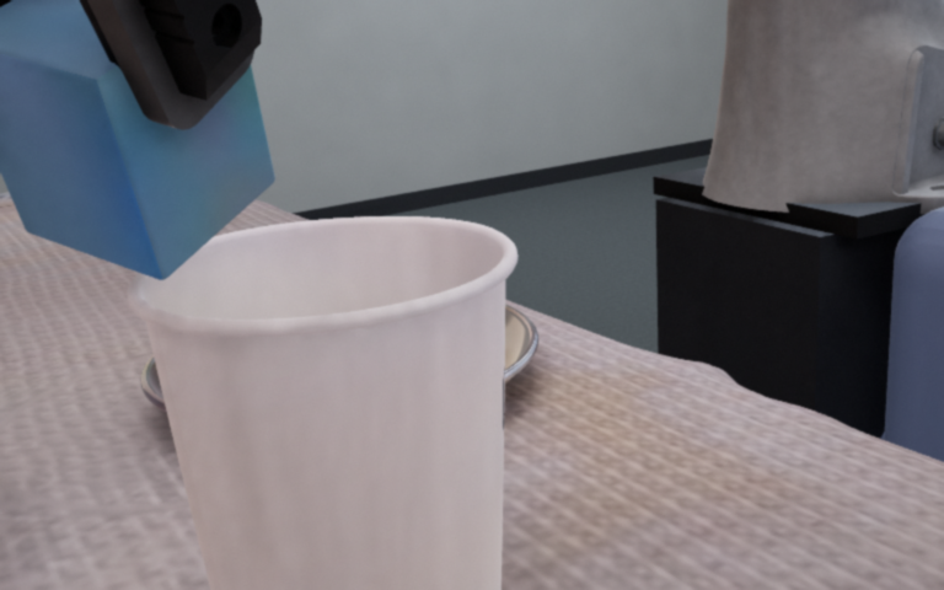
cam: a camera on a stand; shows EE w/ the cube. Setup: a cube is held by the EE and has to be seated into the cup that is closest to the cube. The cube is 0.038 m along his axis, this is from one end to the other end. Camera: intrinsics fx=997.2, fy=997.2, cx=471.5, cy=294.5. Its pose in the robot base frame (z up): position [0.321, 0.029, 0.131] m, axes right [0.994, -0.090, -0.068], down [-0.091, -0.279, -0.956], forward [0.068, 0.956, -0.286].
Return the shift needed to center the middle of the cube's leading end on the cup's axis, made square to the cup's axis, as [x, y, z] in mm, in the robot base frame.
[27.9, 2.4, 0.0]
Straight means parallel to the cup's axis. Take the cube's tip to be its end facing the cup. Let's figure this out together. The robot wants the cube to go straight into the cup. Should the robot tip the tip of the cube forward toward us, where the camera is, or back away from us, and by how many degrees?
Forward toward us, 25 degrees.
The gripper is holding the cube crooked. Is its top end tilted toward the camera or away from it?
toward
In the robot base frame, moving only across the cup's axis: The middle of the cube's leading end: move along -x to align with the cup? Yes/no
No
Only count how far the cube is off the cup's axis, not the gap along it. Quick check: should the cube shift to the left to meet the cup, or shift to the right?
It should shift to the right.
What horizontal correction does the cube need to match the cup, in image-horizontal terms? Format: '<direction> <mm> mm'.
right 27.9 mm
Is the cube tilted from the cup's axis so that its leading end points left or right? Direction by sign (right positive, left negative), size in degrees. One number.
5
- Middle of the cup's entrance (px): [318, 265]
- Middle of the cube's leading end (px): [154, 207]
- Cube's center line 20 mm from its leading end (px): [124, 112]
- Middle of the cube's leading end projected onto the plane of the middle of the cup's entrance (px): [166, 282]
